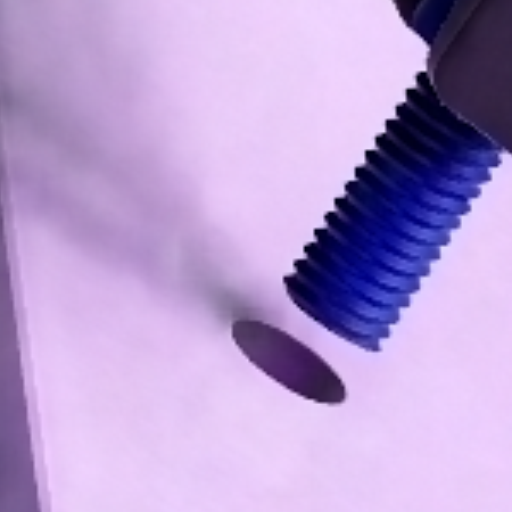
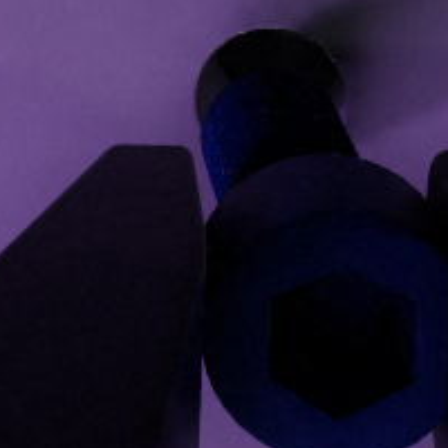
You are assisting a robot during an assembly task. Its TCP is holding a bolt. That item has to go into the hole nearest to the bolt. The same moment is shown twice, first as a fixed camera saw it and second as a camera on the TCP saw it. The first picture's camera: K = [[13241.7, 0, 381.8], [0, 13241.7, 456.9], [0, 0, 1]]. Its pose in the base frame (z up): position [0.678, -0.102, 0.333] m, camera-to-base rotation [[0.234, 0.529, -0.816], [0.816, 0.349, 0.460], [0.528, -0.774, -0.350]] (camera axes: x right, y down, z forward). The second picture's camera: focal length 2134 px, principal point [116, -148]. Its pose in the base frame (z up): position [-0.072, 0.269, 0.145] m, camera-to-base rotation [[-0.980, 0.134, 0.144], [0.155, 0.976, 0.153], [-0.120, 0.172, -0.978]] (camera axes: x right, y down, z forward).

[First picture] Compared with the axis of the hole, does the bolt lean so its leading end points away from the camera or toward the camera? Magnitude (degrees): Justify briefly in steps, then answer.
If it were straight, the bolt would be seen about 70° from end-on
It's seen about 77° from end-on
Its tail end leans 77 - 70 = 7° away from the camera, so its leading end points toward the camera
=> toward, 7°
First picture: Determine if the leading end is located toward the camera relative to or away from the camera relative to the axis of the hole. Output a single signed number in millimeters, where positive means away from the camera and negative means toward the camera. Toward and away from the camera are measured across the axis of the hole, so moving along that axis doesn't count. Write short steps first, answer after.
The first picture: leading end at [329, 317], hole at [289, 360]
The second picture: leading end at [270, 133], hole at [270, 101]
Let g be the gap along the axis, d the offset away from the first picture's camera, and s the offset to the right in the first picture
s ≈ 0.6 mm
In the first picture it looks 3.9 mm out along the axis: 0.94 g + 0.35 d = 3.9
In the second picture it looks 0.3 mm across the axis (right is positive): 0.98 d - 0.19 s = 0.3
Solving: g = 4.0 mm, d = 0.4 mm
=> 0.4
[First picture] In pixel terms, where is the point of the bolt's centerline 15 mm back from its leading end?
[450, 137]
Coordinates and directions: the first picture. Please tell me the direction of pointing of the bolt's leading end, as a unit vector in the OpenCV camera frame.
[-0.54, 0.81, 0.22]
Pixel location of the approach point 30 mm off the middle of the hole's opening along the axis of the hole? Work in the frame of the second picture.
[238, 284]
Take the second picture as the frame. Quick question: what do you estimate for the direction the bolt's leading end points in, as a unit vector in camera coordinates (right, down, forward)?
[-0.01, -0.21, 0.98]
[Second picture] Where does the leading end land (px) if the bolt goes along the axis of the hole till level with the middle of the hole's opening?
[273, 113]
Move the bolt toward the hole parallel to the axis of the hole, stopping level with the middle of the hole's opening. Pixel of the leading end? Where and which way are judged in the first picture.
[298, 364]
